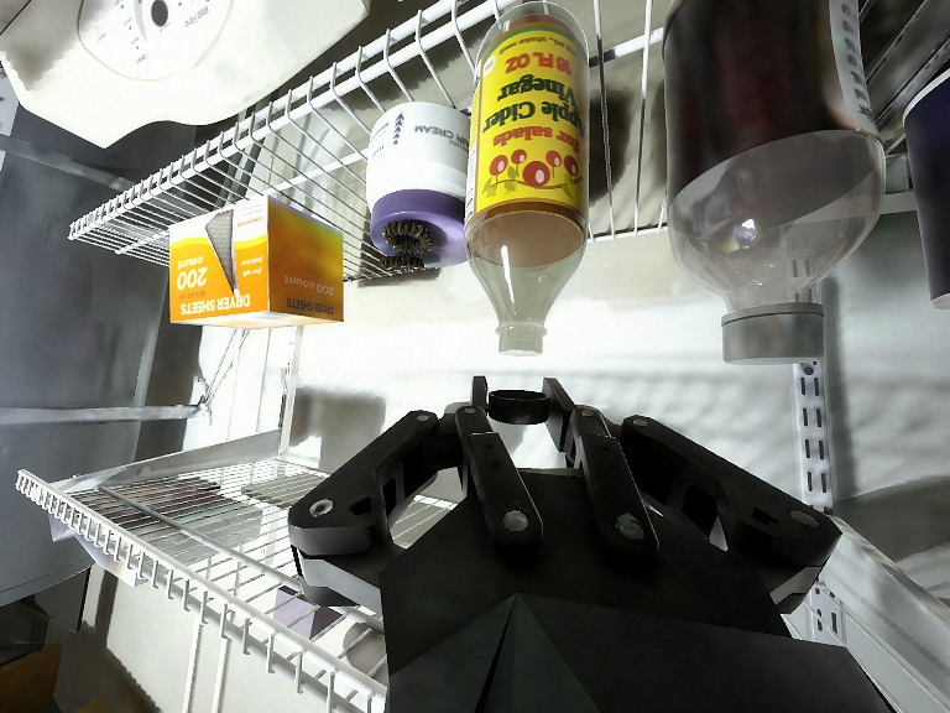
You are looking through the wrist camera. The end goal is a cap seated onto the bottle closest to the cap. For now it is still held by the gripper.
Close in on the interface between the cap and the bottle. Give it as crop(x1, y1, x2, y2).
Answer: crop(460, 320, 590, 450)
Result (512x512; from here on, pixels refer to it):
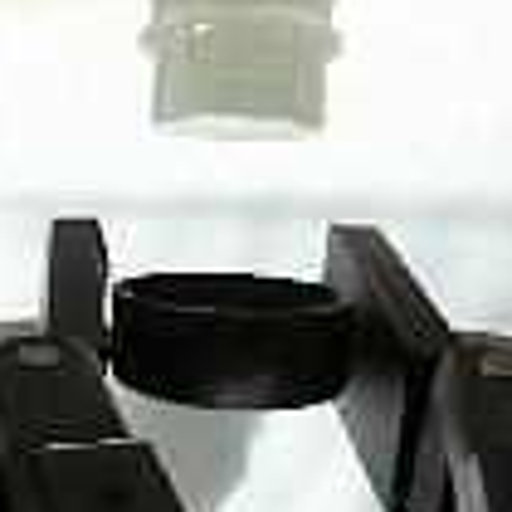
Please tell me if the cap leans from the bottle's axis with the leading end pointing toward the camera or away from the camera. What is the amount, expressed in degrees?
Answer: toward, 10°
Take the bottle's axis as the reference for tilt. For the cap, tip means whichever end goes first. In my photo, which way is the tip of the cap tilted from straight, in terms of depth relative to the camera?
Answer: Toward the camera
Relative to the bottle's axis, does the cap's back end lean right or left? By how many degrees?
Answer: 0°
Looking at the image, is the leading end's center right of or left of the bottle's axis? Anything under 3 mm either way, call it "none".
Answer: none
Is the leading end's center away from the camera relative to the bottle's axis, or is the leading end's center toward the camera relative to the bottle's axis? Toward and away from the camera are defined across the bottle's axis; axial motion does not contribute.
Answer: toward
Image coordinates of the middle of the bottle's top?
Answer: (236, 131)
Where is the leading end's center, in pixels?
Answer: (230, 290)
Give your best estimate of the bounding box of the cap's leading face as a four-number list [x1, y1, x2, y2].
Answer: [110, 270, 354, 314]
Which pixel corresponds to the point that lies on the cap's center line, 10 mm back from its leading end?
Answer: (227, 369)
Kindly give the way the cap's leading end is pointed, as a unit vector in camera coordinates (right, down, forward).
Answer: [0.03, -1.00, -0.05]
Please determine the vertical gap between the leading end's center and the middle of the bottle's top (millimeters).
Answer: 22.4 mm
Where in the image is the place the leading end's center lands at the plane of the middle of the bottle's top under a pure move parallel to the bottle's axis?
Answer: (237, 114)
